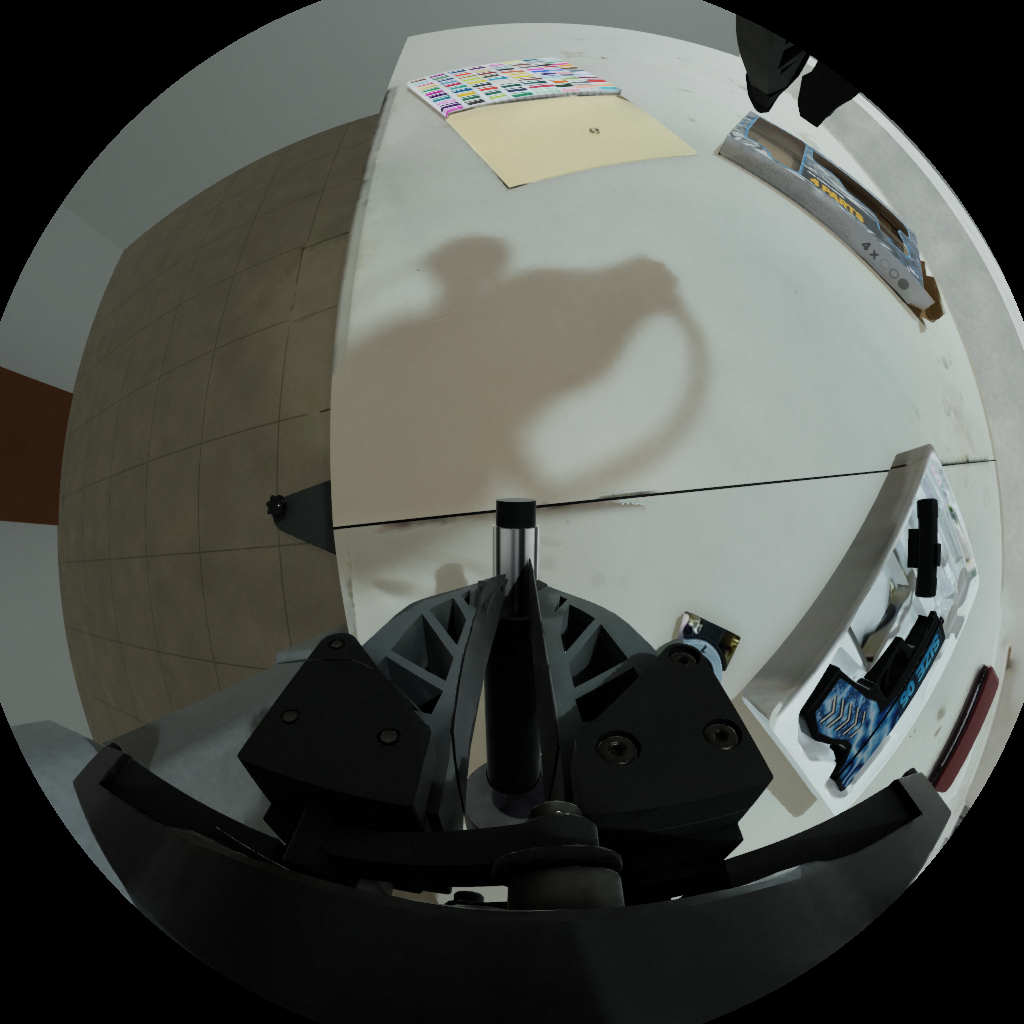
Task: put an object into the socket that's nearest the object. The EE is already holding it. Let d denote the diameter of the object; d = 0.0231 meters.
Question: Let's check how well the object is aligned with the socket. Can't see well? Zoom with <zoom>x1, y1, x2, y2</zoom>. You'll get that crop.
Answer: <zoom>340, 580, 640, 880</zoom>
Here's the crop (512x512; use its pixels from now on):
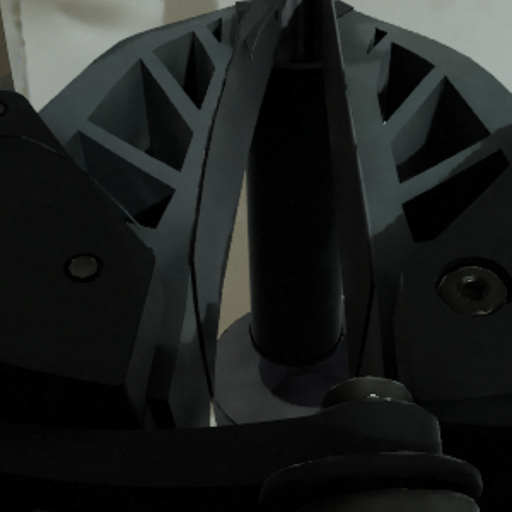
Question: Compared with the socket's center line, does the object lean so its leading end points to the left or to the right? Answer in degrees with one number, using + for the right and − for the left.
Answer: -1.4
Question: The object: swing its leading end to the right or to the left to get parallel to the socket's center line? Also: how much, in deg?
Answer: right, 1.4 degrees
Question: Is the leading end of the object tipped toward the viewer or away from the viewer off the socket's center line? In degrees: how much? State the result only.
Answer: toward, 2.4 degrees
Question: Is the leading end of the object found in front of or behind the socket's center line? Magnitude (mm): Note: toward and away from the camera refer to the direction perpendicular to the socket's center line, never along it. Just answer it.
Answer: behind, 2.7 mm
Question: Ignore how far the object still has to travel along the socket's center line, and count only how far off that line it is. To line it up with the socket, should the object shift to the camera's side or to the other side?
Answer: the camera's side
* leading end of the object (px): (295, 335)
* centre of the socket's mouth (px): (313, 365)
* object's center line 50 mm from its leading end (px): (297, 180)
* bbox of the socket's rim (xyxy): [258, 327, 368, 407]
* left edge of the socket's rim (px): (258, 365)
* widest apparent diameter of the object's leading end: 93 px
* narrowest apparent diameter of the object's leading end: 63 px
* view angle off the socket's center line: 37.2 degrees
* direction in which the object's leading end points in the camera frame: [-0.01, 0.99, 0.13]
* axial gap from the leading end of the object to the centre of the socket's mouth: 10.2 mm
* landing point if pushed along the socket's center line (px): (296, 358)
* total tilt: 2.8 degrees
